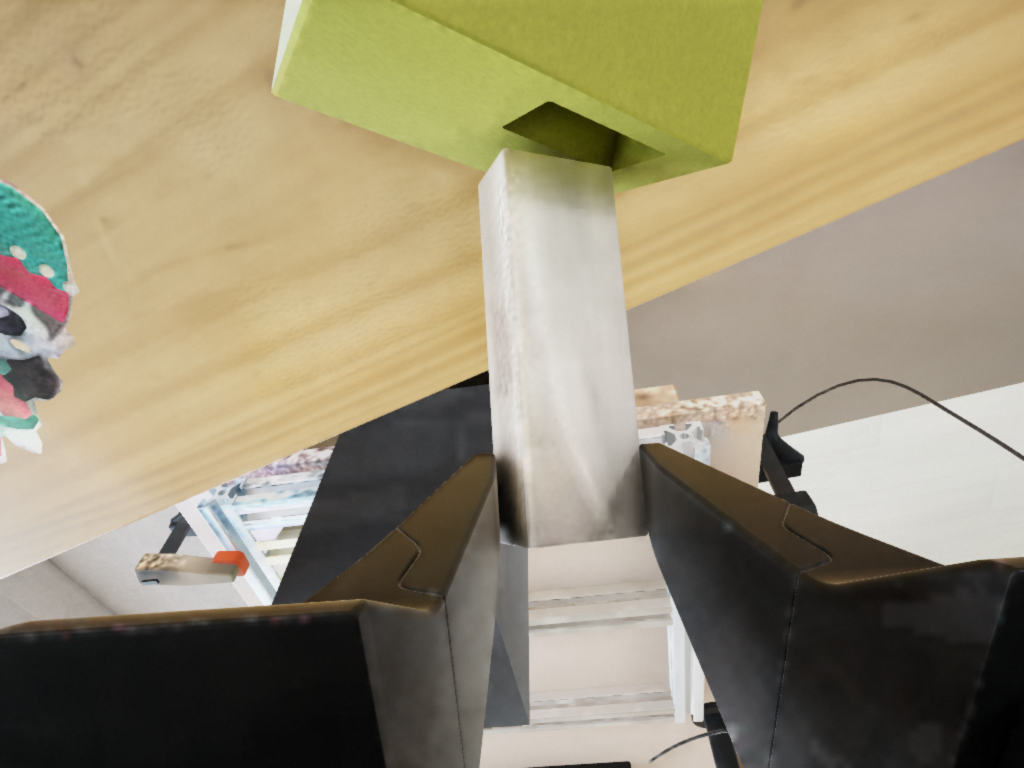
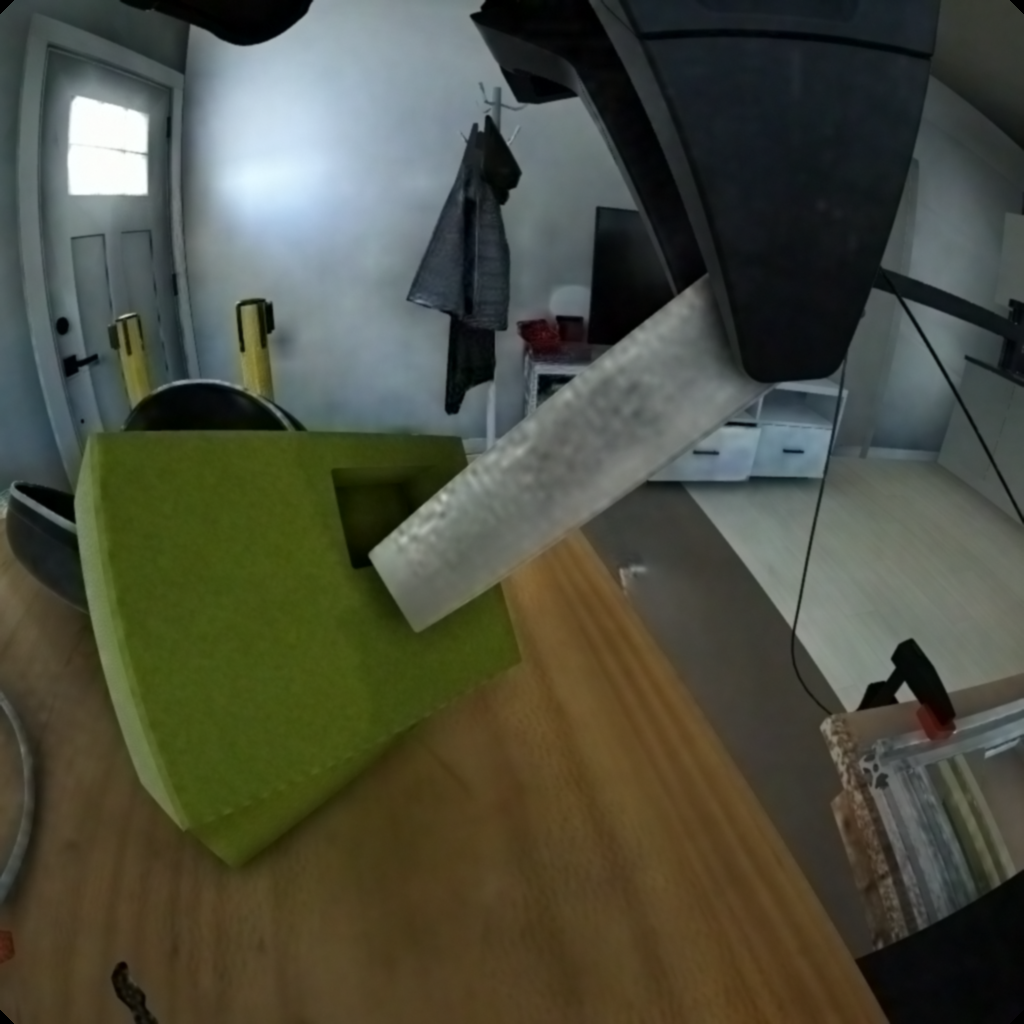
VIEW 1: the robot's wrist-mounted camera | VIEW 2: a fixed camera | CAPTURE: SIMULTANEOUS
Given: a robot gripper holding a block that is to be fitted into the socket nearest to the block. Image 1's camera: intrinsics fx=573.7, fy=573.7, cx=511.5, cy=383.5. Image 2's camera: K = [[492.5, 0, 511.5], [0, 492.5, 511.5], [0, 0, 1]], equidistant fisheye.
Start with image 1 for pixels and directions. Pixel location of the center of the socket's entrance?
[583, 140]
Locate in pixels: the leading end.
[543, 175]
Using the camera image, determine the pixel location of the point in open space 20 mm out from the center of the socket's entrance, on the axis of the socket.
[564, 244]
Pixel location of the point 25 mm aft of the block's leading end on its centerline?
[552, 288]
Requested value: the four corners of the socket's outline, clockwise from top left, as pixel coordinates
[501, 127], [548, 100], [666, 154], [610, 172]
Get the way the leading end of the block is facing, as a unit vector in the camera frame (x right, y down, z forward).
[-0.06, -0.98, 0.17]
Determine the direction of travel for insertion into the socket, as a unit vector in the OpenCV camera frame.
[0.18, -0.98, -0.04]
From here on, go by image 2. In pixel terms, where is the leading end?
[432, 574]
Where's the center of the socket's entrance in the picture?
[400, 511]
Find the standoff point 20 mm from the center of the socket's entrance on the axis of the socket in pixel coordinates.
[482, 477]
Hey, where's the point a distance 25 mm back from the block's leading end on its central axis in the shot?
[540, 493]
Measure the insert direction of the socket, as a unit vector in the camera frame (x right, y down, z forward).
[-0.78, 0.26, 0.56]
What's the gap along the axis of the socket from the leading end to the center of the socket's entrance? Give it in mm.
4.2 mm
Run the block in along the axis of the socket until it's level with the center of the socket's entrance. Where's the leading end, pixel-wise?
[416, 578]
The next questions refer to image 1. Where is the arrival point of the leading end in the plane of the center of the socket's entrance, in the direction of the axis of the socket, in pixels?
[547, 155]
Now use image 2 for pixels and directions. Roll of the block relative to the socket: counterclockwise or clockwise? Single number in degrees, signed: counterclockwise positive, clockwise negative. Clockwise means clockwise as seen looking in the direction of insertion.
7
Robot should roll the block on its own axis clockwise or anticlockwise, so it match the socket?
clockwise
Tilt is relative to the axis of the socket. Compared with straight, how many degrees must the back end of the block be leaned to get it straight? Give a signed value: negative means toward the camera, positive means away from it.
-8°
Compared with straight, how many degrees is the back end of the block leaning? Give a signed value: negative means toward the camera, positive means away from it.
+8°
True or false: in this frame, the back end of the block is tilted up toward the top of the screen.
True
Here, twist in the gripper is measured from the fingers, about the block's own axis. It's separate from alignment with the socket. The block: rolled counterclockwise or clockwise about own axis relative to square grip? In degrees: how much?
22° clockwise
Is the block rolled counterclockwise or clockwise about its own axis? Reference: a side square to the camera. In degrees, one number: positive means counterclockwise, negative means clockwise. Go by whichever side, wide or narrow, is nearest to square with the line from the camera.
-7
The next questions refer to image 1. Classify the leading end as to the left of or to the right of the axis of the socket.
Left
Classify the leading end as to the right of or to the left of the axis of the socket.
Left
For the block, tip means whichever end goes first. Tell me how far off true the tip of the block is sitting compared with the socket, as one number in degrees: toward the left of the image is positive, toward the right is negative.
14°
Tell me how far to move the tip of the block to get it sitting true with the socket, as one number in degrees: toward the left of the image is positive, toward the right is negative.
-14°
